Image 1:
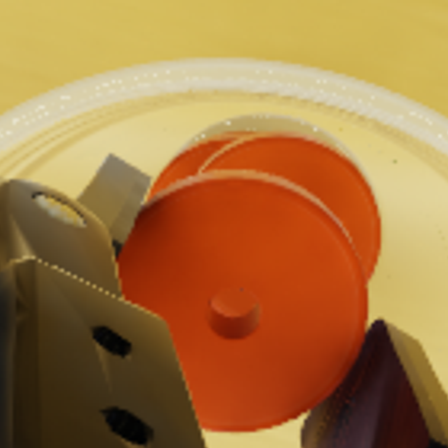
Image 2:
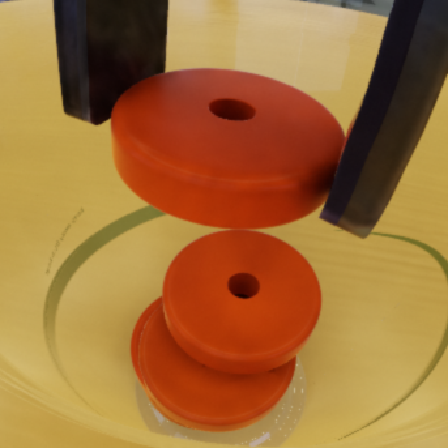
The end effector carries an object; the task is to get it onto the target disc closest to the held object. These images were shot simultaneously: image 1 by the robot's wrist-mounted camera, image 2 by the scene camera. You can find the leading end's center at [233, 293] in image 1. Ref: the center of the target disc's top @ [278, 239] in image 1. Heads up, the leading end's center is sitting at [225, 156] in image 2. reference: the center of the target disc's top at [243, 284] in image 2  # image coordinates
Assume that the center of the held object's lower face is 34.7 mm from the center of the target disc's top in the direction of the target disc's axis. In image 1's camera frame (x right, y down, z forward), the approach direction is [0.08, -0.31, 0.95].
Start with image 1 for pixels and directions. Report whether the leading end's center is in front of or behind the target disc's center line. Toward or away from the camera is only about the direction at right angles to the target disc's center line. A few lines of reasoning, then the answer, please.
Image 1: leading end at [233, 293], target disc at [278, 239]
Image 2: leading end at [225, 156], target disc at [243, 284]
Let g be the gap along the axis, d the offset away from image 1's camera, and s the offset to the right in image 1
s ≈ -6.2 mm
In image 1 it looks 8.4 mm out along the axis: 0.29 g + 0.96 d + 0.06 s = 8.4
In image 2 it looks 21.1 mm out along the axis: 0.59 g - 0.8 d + 0.09 s = 21.1
Solving: g = 34.8 mm, d = -1.4 mm
So: In front
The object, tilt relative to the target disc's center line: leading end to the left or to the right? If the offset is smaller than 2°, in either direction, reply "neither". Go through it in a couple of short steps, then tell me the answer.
Leading end at [233, 293]
10 mm back along its center line: [233, 316]
If it were straight, that would be at [228, 318]
The difference has a component of 5.5 px to the right
At about 7.24 px/mm, that's 5.5 / 7.24 = 0.8 mm
Its back end leans asin(0.8 / 10) = 5° that way, so its leading end points to the left
So: Left
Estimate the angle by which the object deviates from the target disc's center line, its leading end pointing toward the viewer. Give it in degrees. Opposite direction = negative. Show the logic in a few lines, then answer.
If it were straight, the object would be seen about 21° from end-on
It's seen about 19° from end-on
Its back end leans 21 - 19 = 2° toward the viewer, so its leading end points away from the viewer
So: -2
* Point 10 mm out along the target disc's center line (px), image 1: [277, 256]
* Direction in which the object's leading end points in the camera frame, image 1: [0.00, -0.28, 0.96]
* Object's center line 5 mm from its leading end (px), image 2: [229, 131]
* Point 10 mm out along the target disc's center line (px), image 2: [248, 257]
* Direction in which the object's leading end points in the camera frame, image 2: [-0.10, 0.67, 0.73]
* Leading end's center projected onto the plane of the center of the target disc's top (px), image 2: [217, 278]
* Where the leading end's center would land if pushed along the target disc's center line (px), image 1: [246, 228]
